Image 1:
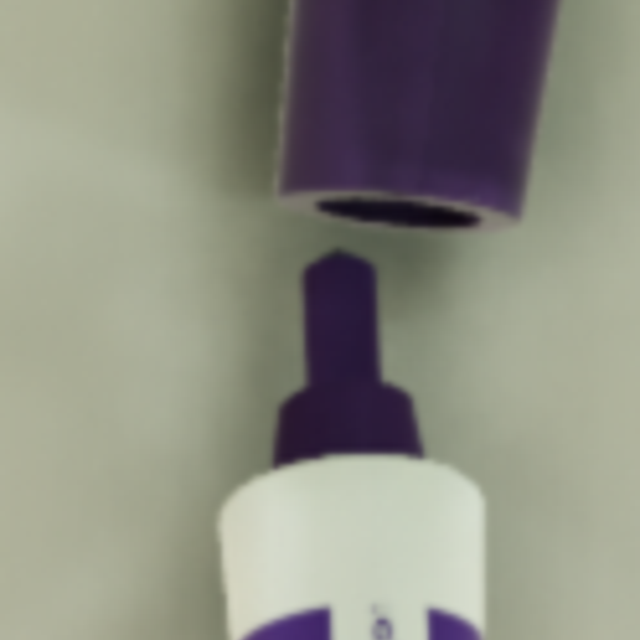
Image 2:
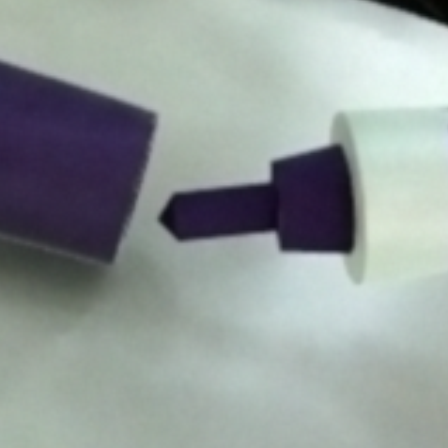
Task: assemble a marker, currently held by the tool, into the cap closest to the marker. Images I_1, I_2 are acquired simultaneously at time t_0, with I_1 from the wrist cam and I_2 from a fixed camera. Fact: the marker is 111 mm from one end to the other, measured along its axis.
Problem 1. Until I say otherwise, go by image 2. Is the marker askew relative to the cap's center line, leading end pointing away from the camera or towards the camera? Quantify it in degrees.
away, 5°
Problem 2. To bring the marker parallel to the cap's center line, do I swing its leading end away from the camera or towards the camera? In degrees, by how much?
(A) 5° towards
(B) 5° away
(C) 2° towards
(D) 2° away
A
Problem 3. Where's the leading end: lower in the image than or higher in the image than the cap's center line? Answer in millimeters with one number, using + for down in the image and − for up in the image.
2.2
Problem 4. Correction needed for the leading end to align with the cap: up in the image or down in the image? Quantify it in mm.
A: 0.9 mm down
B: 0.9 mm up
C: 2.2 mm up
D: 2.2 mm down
C
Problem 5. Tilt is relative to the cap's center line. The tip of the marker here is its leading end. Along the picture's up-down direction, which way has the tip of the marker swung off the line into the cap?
Downward
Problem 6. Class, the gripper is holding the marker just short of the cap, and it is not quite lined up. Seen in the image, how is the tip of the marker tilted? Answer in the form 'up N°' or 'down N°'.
down 23°
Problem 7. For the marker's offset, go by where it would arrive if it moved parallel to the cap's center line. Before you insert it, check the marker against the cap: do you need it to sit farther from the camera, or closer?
Farther
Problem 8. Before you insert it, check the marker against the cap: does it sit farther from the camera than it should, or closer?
Closer
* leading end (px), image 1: (337, 247)
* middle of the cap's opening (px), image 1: (397, 213)
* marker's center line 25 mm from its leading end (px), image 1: (354, 593)
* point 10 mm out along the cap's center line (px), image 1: (378, 365)
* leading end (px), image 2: (156, 219)
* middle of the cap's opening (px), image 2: (138, 190)
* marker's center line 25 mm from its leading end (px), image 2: (402, 192)
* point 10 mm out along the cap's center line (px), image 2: (230, 219)
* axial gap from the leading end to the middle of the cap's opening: 2.6 mm
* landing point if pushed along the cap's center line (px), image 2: (131, 211)
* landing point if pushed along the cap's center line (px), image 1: (342, 208)
